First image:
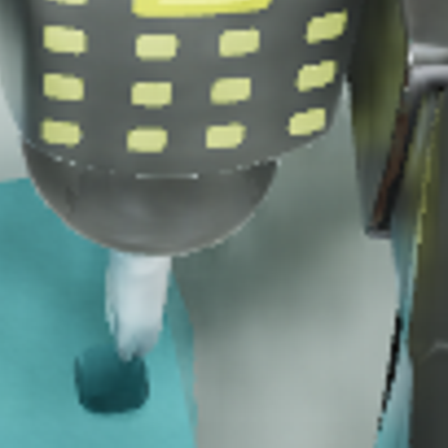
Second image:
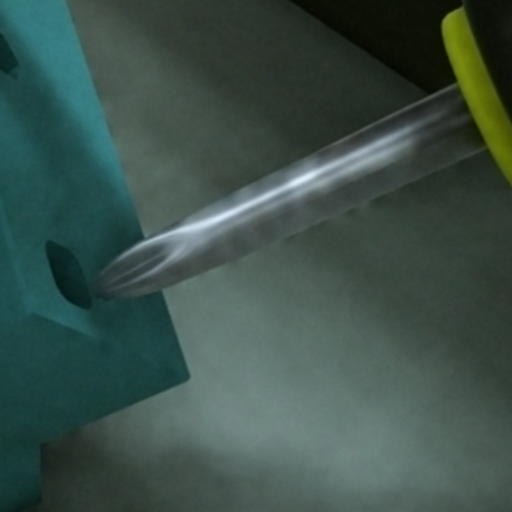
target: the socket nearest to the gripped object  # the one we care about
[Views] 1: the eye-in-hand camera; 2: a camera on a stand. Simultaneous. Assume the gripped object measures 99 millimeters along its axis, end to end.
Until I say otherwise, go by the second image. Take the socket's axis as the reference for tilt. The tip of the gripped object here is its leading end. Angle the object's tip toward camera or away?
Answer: toward
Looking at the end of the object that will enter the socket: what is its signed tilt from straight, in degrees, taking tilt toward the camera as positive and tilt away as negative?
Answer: -3°
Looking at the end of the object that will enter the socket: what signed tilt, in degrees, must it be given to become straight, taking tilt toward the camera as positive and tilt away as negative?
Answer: 3°
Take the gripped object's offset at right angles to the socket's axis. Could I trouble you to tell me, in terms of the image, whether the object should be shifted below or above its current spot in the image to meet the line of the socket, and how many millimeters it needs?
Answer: Above, 3.0 mm
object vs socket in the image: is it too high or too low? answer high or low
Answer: low
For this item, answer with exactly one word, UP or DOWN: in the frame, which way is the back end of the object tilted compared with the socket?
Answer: DOWN
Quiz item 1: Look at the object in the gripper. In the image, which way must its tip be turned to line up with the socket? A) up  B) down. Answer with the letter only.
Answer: B
